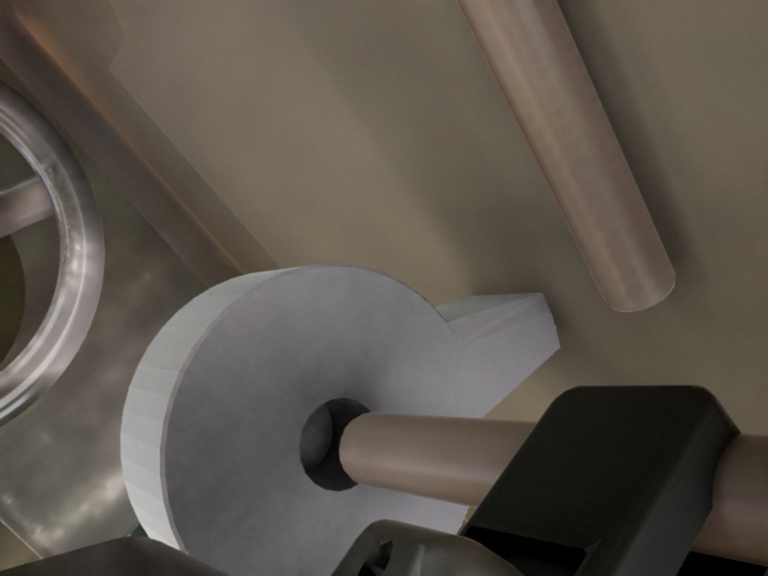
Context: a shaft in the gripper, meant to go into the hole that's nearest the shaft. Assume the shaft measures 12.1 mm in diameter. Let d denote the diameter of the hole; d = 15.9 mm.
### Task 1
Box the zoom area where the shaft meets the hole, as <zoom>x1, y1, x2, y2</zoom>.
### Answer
<zoom>230, 296, 510, 576</zoom>
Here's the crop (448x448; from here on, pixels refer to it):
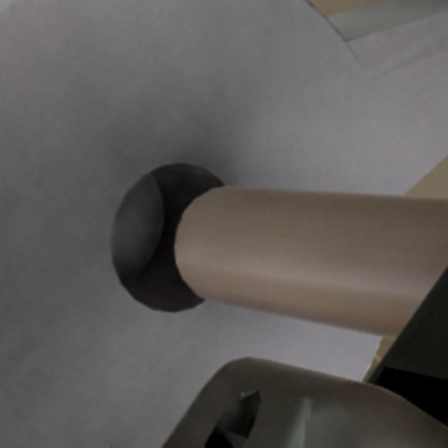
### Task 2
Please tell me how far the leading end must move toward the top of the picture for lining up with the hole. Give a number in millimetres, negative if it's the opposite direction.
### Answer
-0.4
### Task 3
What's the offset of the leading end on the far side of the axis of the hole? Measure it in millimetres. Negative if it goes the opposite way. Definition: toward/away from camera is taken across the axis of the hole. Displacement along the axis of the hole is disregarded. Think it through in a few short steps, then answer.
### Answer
Leading end at x=221, y=244, hole at x=177, y=237
Gap along the axis ≈ 5.9 mm
Pushed straight in, it lands at x=193, y=237
Its miss has a component of 15.4 px to the far side
Scale that way ≈ 7.97 px/mm
Offset = 15.4 / 7.97 = 1.9 mm
Answer: +1.9
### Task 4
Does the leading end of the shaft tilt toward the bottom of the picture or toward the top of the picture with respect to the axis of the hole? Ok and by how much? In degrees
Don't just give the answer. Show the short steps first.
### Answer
Leading end at x=221, y=244
30 mm back along its center line: x=400, y=267
If it were straight, that would be at x=398, y=287
The difference has a component of 20.6 px toward the top of the picture
At about 11.79 px/mm, that's 20.6 / 11.79 = 1.7 mm
Its rear end leans asin(1.7 / 30) = 3° that way, so its leading end points toward the bottom of the picture
Answer: down, 3°
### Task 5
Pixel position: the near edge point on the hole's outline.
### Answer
x=112, y=221
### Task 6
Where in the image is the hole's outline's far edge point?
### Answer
x=238, y=252
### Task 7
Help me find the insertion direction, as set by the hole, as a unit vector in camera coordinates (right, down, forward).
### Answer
[-0.53, 0.04, 0.85]
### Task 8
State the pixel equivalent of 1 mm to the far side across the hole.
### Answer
8.0
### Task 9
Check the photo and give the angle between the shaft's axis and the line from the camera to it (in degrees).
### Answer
31°
